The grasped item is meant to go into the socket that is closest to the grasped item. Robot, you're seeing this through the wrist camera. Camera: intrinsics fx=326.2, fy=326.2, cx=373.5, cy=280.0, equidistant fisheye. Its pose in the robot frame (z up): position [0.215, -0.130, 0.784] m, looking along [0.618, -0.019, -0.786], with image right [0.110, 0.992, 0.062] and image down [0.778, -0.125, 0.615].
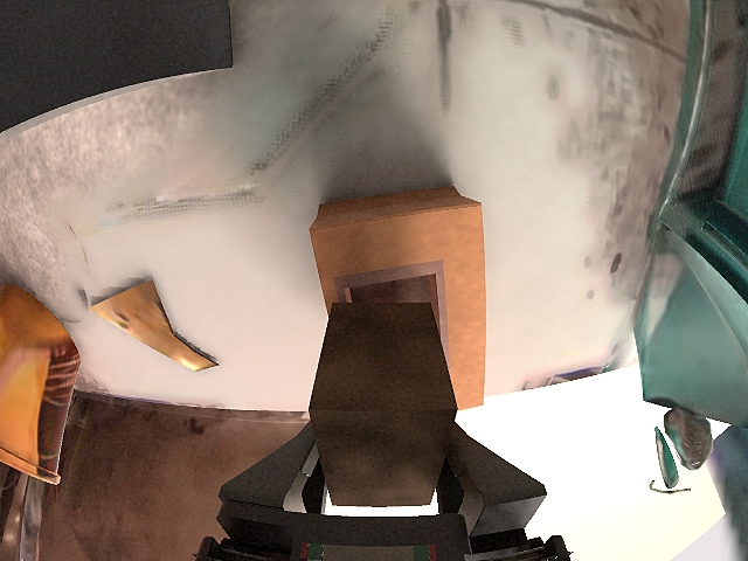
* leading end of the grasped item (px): (381, 362)
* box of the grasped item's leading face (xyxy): [332, 302, 430, 407]
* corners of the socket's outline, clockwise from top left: (344, 288), (435, 273), (443, 387), (368, 400)
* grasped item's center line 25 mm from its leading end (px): (381, 393)
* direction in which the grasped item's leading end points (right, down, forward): [0.01, -0.45, 0.89]
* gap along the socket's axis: 10.2 mm
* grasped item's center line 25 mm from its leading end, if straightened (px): (384, 390)
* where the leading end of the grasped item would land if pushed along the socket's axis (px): (379, 352)
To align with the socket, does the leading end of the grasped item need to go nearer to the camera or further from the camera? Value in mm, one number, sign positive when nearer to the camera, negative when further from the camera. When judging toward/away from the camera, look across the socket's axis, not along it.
3.8
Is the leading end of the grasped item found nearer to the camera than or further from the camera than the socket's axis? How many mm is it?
3.8 mm further
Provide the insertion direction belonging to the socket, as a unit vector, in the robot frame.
[0.30, -0.03, -0.95]
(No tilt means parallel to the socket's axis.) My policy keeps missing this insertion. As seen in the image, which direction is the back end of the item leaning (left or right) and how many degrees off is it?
Left, 5 degrees
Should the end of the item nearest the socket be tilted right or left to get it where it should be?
left
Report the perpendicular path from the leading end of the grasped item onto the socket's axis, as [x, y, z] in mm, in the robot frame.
[-4.1, 12.0, -1.7]
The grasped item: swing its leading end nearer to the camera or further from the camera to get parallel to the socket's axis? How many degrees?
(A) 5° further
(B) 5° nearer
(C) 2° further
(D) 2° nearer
A
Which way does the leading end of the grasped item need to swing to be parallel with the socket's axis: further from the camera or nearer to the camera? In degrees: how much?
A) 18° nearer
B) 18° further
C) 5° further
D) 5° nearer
C
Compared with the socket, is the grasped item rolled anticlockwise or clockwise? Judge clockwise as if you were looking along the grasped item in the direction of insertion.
clockwise
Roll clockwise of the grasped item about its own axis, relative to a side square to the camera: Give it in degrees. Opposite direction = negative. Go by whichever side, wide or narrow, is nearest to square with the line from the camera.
1
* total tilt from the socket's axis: 7°
